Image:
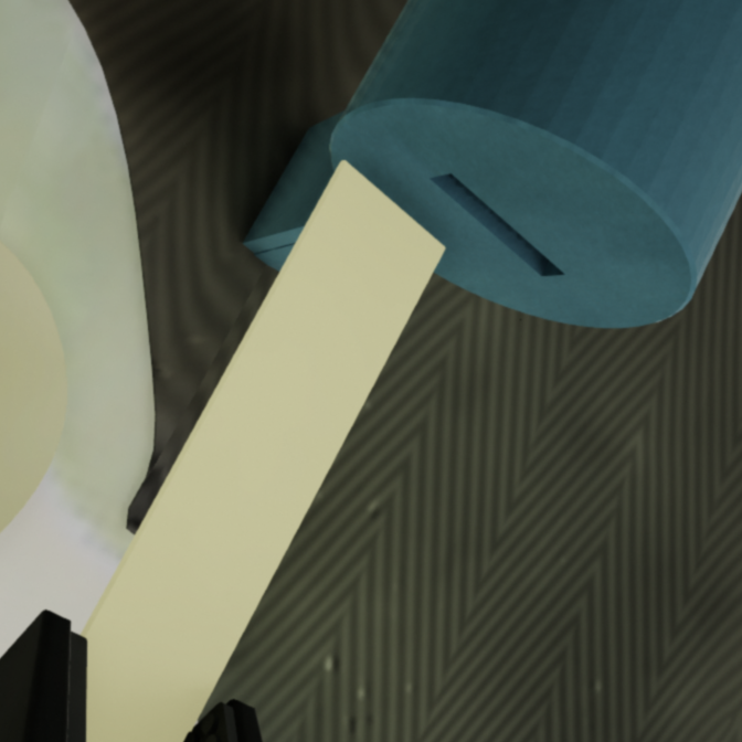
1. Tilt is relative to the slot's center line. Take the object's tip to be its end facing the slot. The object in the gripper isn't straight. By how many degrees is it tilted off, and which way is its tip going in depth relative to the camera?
3°, tip toward the camera
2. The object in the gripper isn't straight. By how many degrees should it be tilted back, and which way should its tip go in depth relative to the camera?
3°, tip away from the camera
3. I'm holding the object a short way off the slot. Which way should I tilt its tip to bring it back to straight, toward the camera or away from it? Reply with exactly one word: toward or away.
away
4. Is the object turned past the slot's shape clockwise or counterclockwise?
clockwise
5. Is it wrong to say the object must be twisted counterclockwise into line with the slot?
No
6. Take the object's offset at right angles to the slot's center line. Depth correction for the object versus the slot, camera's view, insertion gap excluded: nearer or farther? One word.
farther
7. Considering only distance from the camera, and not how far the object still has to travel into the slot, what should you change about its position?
Move it farther from the camera
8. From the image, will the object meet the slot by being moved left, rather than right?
No
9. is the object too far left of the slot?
yes
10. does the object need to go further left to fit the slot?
no
